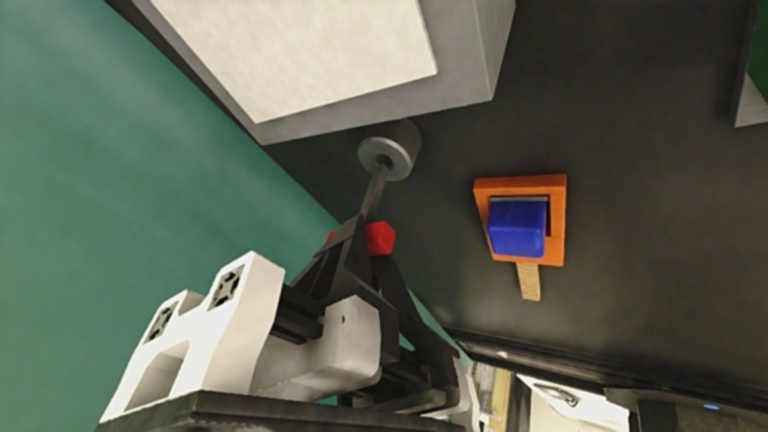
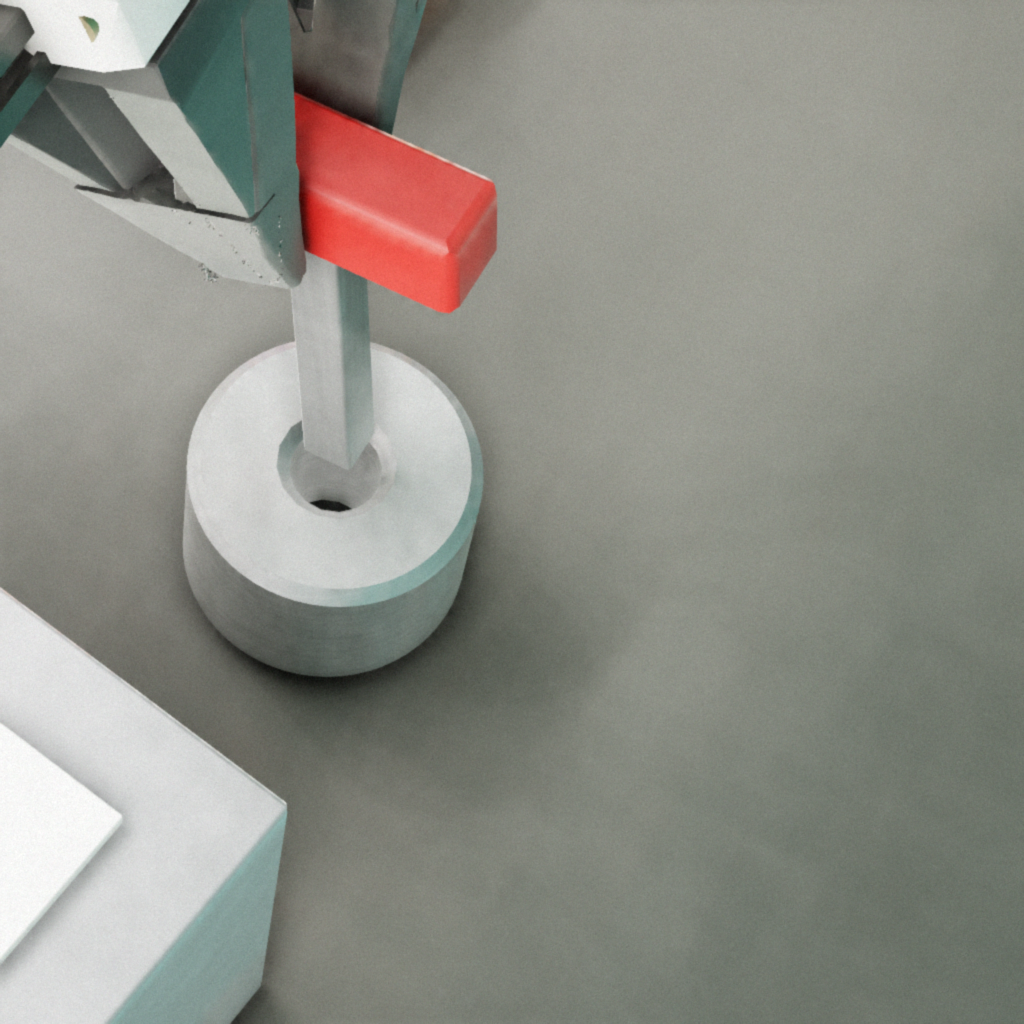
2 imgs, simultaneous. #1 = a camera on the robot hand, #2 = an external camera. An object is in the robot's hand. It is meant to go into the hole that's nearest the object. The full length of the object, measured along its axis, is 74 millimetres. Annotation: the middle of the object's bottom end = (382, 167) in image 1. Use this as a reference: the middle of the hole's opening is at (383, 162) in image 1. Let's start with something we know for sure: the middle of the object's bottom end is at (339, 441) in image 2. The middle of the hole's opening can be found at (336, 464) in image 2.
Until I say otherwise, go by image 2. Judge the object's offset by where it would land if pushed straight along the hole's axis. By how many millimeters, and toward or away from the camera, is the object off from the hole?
1.6 mm away from the camera.

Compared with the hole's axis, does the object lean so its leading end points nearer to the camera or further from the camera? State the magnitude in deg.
Nearer, 5°
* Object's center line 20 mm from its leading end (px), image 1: (376, 187)
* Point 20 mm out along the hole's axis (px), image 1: (373, 181)
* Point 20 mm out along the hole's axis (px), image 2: (345, 404)
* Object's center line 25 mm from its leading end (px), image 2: (333, 350)
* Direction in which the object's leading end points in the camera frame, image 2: [-0.01, 0.49, 0.87]
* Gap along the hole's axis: 4.6 mm
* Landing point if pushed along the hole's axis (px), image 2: (337, 454)
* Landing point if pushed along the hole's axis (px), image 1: (384, 163)

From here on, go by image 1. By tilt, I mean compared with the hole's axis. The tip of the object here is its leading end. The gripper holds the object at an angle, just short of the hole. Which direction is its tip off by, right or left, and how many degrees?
Left, 6 degrees

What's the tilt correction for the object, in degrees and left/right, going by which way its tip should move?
6° right
